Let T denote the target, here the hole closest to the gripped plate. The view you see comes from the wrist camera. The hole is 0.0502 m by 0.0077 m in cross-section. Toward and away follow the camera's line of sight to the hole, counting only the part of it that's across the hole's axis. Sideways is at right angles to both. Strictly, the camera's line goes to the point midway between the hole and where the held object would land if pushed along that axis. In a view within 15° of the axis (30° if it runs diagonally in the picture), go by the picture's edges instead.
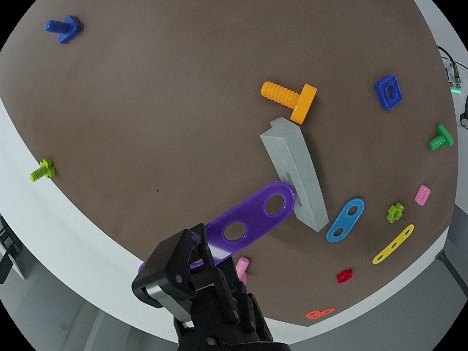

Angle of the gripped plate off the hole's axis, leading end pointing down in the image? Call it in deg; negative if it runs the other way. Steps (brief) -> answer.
Leading end at [293, 190]
50 mm back along its center line: [256, 216]
If it were straight, that would be at [258, 218]
The difference has a component of 2.6 px up in the image
At about 0.94 px/mm, that's 2.6 / 0.94 = 2.8 mm
Its tail end leans asin(2.8 / 50) = 3° that way, so its leading end points down in the image
Final answer: 3
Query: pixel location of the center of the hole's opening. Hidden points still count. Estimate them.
[294, 190]
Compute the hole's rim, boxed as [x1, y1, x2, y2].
[284, 171, 302, 207]
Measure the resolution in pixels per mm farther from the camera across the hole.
0.3
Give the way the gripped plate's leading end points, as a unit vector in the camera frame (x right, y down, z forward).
[0.84, -0.54, 0.10]
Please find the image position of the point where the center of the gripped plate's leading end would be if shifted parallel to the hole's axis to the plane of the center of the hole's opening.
[294, 190]
